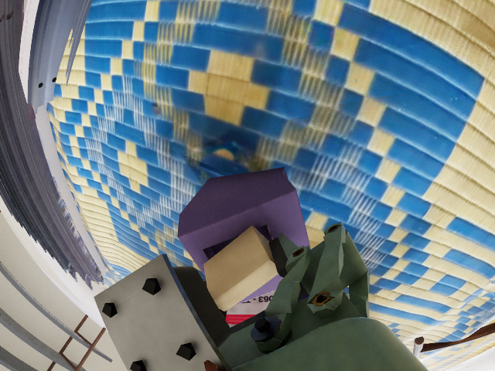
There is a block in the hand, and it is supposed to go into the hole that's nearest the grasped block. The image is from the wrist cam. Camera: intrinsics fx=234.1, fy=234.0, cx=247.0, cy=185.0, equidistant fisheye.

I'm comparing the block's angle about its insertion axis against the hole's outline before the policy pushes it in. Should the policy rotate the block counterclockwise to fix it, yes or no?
No.

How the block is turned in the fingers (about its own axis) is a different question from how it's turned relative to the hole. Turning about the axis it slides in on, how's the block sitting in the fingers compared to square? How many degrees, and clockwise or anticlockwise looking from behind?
6.9 degrees anticlockwise

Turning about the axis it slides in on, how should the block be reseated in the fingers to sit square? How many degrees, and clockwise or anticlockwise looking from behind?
6.9 degrees clockwise

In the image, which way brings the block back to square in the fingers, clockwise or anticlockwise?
clockwise

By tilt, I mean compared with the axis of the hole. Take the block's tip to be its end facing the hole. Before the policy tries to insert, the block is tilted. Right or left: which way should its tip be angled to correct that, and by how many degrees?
Right, 3.3 degrees

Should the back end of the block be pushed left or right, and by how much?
Left, 3.3°

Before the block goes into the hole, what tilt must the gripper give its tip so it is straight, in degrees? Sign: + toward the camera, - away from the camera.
+3.2°

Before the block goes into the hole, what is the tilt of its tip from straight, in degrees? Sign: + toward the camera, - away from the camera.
-3.2°
